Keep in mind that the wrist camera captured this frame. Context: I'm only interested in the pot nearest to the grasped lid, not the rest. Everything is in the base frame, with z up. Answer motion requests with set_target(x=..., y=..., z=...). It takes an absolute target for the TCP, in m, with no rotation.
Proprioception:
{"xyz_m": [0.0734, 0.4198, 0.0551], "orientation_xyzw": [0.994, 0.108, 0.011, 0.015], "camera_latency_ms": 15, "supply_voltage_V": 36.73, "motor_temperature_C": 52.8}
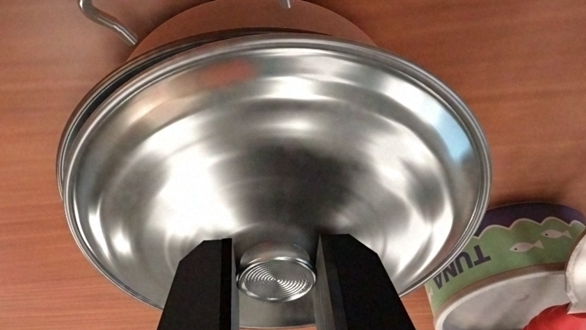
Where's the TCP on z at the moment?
0.0551 m

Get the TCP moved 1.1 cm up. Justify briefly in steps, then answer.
Now at [0.0734, 0.4198, 0.0551]
Move by [0.0000, 0.0000, 0.0110]
x: 0.0734 + 0.0000 = 0.0734
y: 0.4198 + 0.0000 = 0.4198
z: 0.0551 + 0.0110 = 0.0661
Answer: set_target(x=0.0734, y=0.4198, z=0.0661)
